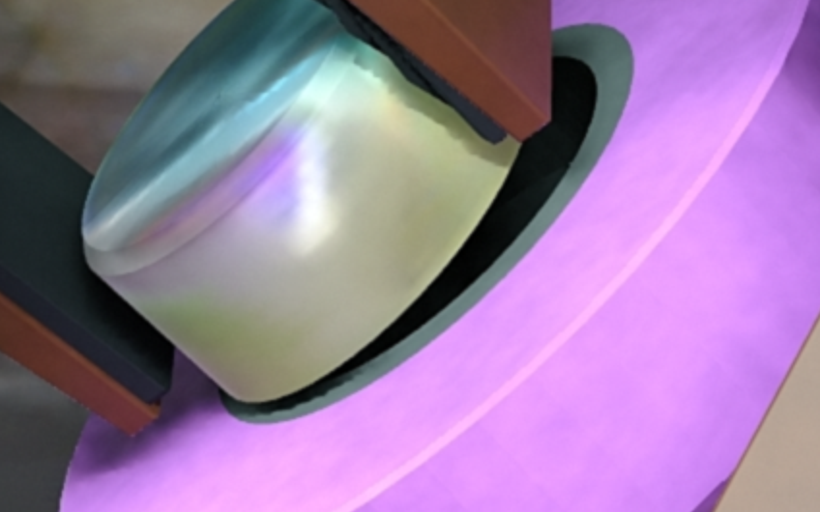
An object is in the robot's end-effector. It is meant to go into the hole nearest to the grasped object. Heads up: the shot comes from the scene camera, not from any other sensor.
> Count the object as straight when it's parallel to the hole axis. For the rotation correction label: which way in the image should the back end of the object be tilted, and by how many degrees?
Right, 4.1°
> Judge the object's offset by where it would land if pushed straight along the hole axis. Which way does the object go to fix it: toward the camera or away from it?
Away from the camera, 1.2 mm.
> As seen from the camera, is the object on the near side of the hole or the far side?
near
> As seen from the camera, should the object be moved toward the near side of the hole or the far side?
far
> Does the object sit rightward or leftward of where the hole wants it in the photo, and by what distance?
Leftward, 4.5 mm
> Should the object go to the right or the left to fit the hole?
It should go to the right.
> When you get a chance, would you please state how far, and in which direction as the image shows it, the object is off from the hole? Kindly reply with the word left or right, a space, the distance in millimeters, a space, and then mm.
left 4.5 mm
